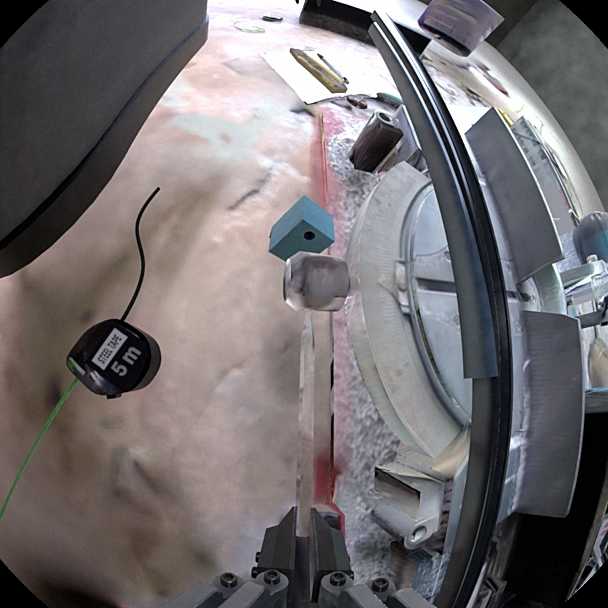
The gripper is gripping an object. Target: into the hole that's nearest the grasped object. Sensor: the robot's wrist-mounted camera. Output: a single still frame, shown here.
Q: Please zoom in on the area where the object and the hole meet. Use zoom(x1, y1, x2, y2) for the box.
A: zoom(230, 220, 390, 380)
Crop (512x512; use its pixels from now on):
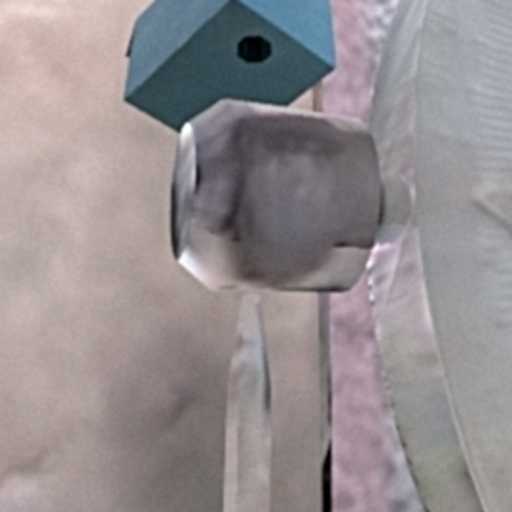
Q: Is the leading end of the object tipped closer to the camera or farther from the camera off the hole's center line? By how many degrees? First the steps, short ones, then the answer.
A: Leading end at x=251, y=297
30 mm back along its center line: x=248, y=431
If it were straight, that would be at x=250, y=428
The difference has a component of 3.7 px farther from the camera
At about 2.25 px/mm, that's 3.7 / 2.25 = 1.6 mm
Its rear end leans asin(1.6 / 30) = 3° that way, so its leading end points closer to the camera
So: 3° closer
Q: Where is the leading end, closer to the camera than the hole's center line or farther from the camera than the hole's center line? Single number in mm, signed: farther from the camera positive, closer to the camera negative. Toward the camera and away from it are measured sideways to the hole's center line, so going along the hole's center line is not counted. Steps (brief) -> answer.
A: Leading end at x=251, y=297, hole at x=253, y=49
Gap along the axis ≈ 71.7 mm
Pushed straight in, it lands at x=253, y=68
Its miss has a component of 19.1 px farther from the camera
Scale that way ≈ 2.94 px/mm
Offset = 19.1 / 2.94 = 6.5 mm
So: +6.5
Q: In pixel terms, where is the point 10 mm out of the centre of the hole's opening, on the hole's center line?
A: x=253, y=75
